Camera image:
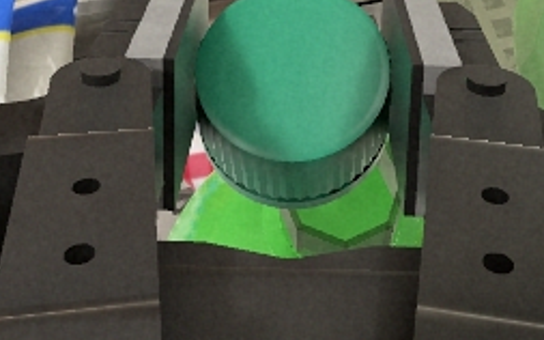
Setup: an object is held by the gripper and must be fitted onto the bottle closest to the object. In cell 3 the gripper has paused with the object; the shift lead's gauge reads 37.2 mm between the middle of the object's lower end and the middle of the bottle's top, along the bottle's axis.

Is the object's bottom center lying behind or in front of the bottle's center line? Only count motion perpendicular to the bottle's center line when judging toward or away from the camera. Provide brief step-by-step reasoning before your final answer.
Bottom at (294, 112), bottle at (342, 179)
Gap along the axis ≈ 37.2 mm
Pushed straight on, it lands at (295, 202)
Its miss has a component of 25.2 px toward the viewer
Scale that way ≈ 5.08 px/mm
Offset = 25.2 / 5.08 = 5.0 mm
=> In front
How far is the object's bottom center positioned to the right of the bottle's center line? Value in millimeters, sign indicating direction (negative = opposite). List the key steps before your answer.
Bottom at (294, 112), bottle at (342, 179)
Gap along the axis ≈ 37.2 mm
Pushed straight on, it lands at (295, 202)
Its miss has a component of 46.4 px to the left
Scale that way ≈ 5.09 px/mm
Offset = 46.4 / 5.09 = 9.1 mm
=> -9.1
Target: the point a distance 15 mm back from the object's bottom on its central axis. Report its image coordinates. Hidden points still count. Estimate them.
(292, 68)
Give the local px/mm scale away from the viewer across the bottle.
5.0
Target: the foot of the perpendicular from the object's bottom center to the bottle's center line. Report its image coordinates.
(349, 86)
